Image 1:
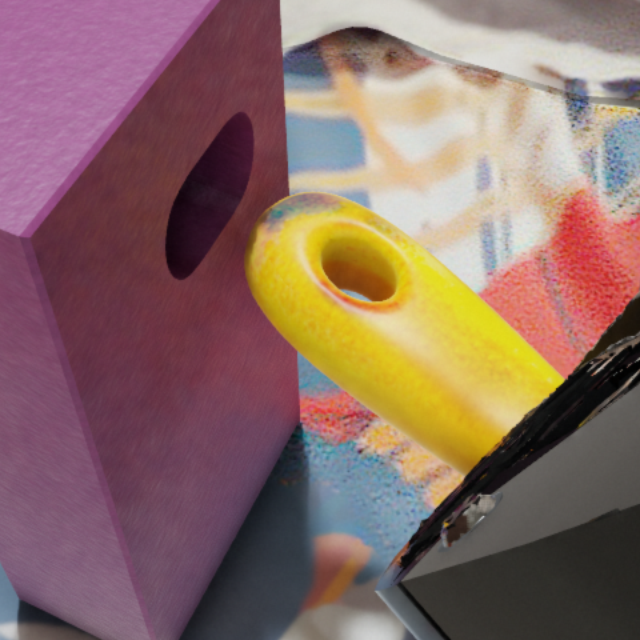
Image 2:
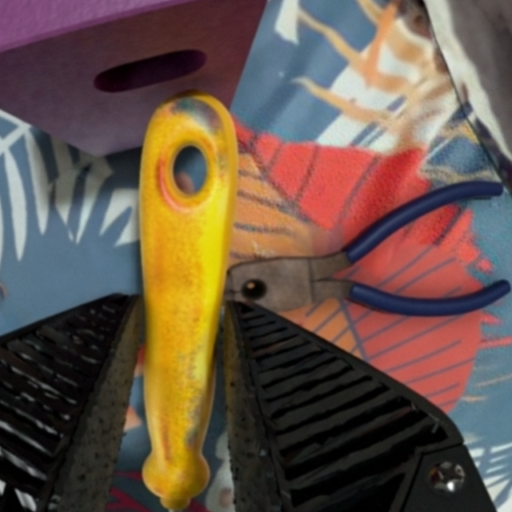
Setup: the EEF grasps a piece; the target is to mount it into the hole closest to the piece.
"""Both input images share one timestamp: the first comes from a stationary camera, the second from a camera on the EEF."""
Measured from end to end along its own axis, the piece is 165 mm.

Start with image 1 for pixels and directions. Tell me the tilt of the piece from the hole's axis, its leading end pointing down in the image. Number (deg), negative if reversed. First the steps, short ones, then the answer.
Leading end at (261, 217)
30 mm back along its center line: (442, 367)
If it were straight, that would be at (484, 301)
The difference has a component of 75.5 px down in the image
At about 8.49 px/mm, that's 75.5 / 8.49 = 8.9 mm
Its rear end leans asin(8.9 / 30) = 17° that way, so its leading end points up in the image
Answer: -17

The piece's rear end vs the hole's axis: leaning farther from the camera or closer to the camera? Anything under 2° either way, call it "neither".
Closer

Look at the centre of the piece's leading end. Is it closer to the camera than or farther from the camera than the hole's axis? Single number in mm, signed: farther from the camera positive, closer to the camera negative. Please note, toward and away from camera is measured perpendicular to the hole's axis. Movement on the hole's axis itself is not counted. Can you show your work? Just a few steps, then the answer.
Image 1: leading end at (261, 217), hole at (212, 195)
Image 2: leading end at (194, 89), hole at (150, 72)
Let g be the gap along the axis, d the offset away from image 1's camera, and s the offset downward in image 1
s ≈ 0.4 mm
In image 1 it looks 6.8 mm out along the axis: 0.93 g + 0.36 d = 6.8
In image 2 it looks 7.7 mm across the axis (right is positive): 0.58 d - 0.81 s = 7.7
Solving: g = 2.0 mm, d = 13.8 mm
Answer: +13.8
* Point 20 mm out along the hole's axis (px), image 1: (369, 255)
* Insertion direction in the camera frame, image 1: [-0.91, -0.32, 0.25]
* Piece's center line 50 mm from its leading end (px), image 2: (180, 333)
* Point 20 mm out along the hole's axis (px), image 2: (178, 183)
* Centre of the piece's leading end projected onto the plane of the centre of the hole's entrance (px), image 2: (191, 79)
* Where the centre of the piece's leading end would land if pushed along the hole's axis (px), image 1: (247, 212)
